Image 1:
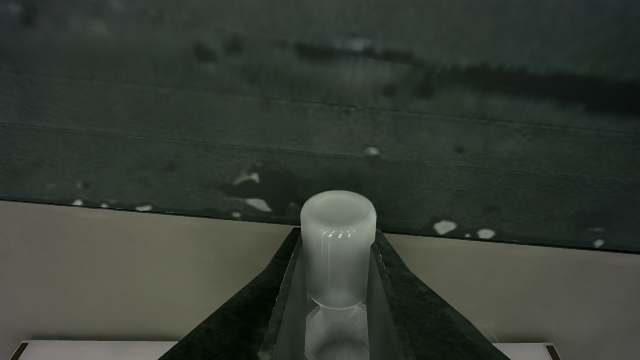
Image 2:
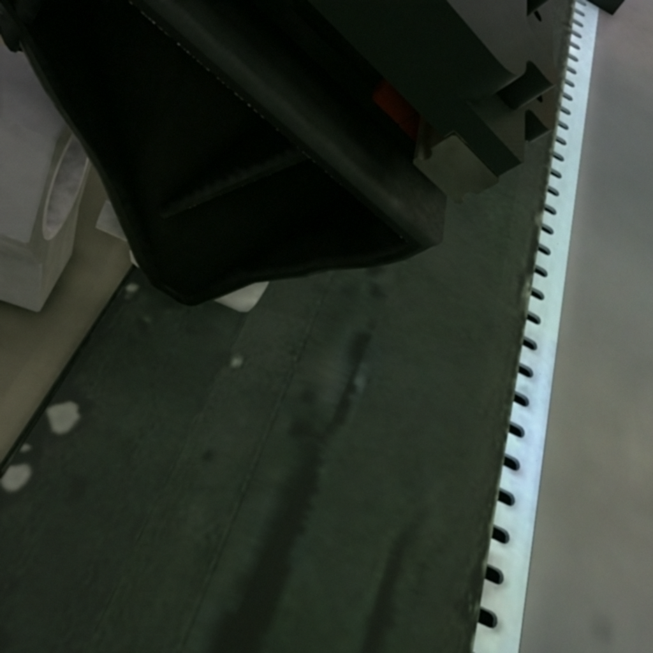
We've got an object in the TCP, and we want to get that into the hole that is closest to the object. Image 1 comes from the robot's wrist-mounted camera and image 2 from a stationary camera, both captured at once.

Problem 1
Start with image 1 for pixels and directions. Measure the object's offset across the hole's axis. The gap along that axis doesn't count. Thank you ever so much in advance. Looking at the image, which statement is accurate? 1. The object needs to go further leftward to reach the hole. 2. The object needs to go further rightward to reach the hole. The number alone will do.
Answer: 2

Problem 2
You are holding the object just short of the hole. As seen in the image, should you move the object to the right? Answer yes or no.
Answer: Yes

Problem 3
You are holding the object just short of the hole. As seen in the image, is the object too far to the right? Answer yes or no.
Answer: No

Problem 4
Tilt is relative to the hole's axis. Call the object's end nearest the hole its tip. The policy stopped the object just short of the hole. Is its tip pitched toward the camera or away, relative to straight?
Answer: Its tip is pitched toward the camera.

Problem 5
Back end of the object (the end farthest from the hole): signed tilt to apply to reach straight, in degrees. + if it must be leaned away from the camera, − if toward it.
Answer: -6°

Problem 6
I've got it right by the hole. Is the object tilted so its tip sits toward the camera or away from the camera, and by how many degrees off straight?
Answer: Tip toward the camera, 6°

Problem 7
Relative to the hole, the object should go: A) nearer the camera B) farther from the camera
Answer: A

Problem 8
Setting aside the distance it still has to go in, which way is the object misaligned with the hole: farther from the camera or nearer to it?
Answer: Farther

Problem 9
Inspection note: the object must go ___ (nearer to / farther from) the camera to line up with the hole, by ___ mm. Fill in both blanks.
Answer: Nearer to, 5.0 mm
